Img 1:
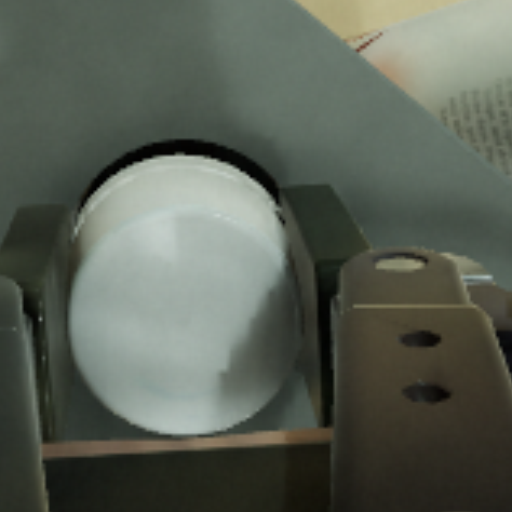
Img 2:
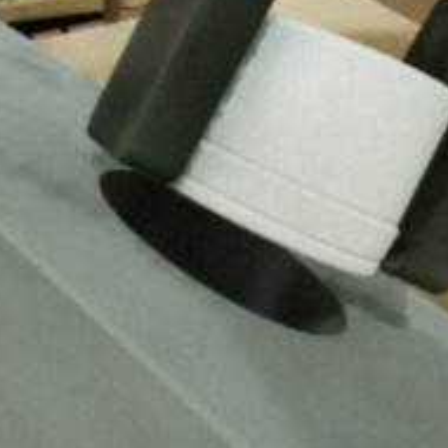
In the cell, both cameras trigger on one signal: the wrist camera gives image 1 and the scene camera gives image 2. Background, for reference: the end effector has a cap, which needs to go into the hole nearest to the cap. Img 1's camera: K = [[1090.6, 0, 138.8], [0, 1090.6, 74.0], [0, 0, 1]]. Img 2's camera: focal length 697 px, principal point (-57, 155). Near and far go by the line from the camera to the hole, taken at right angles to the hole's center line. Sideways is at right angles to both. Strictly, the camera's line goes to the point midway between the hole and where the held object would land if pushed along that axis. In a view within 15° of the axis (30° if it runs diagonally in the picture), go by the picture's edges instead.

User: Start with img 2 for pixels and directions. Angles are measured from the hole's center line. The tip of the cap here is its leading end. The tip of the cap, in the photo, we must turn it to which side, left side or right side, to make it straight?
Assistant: left
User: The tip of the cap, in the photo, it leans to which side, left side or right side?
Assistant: right
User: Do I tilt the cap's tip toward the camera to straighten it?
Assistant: No.
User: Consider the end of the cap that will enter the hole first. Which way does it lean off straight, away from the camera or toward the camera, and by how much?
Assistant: Toward the camera, 7°
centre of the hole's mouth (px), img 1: (184, 262)
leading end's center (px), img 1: (180, 267)
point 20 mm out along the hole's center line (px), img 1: (183, 285)
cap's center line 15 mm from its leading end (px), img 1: (183, 301)
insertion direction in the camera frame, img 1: [0.04, 0.02, 1.00]
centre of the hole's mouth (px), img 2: (218, 242)
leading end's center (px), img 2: (244, 211)
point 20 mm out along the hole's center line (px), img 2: (304, 116)
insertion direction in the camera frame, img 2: [-0.41, 0.84, 0.36]
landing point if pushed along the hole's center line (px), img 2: (221, 244)
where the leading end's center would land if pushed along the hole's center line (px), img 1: (180, 261)
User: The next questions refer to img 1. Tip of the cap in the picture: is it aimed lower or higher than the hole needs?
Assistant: higher
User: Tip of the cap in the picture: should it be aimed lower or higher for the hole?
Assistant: lower
